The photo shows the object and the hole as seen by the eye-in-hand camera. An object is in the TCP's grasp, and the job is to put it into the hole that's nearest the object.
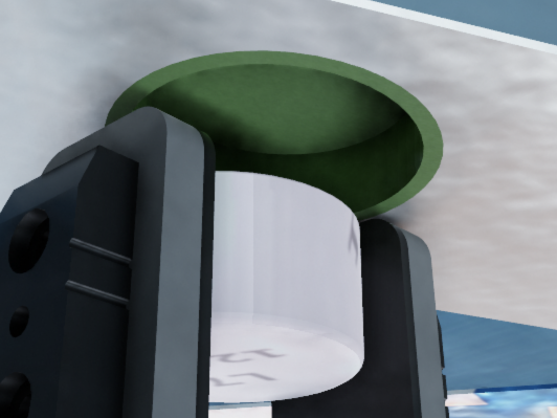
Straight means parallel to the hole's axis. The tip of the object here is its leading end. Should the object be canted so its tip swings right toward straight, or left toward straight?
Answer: Right
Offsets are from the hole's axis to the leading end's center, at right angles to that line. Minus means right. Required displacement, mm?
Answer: -5 mm
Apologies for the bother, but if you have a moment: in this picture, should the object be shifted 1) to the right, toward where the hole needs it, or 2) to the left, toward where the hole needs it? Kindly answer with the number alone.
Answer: 1
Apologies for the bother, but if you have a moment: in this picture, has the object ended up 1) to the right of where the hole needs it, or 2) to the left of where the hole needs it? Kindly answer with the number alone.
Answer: 2
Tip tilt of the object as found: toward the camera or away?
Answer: As found, the tip is tilted 3° toward the camera.
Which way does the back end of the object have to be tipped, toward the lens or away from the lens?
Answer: Toward the lens
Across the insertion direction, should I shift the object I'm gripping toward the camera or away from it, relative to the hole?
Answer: I should shift it toward the camera.
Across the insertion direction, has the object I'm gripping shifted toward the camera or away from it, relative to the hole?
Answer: It has shifted away from the camera.
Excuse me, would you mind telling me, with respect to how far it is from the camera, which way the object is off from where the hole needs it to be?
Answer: Too far from the camera
